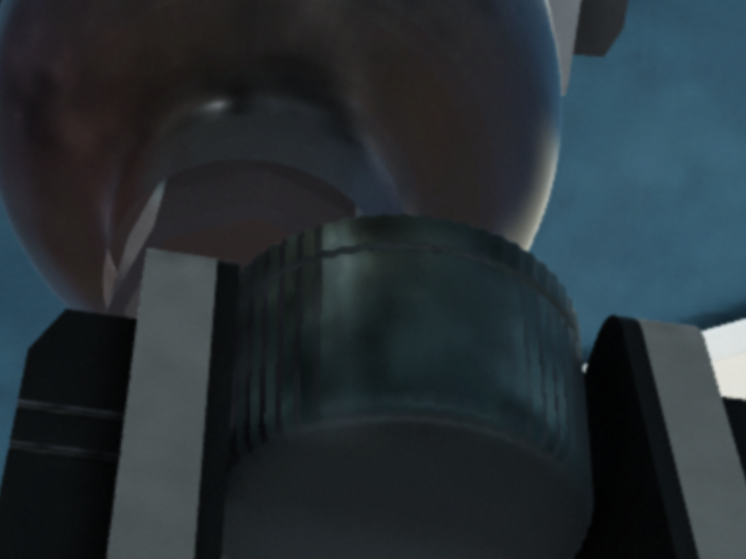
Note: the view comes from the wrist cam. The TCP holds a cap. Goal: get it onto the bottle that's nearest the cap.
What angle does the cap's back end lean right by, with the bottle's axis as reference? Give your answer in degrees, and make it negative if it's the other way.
3.4

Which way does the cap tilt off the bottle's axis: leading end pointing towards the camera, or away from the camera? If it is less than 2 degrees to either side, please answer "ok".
Towards

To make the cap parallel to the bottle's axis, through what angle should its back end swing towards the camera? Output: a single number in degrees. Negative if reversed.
21.0

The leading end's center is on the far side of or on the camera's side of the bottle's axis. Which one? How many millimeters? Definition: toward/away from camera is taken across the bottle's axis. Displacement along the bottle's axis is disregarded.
8 mm to the camera's side
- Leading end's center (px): (396, 341)
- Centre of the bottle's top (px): (243, 326)
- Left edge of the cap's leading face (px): (210, 330)
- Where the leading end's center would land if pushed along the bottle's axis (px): (398, 258)
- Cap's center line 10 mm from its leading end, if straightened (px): (395, 403)
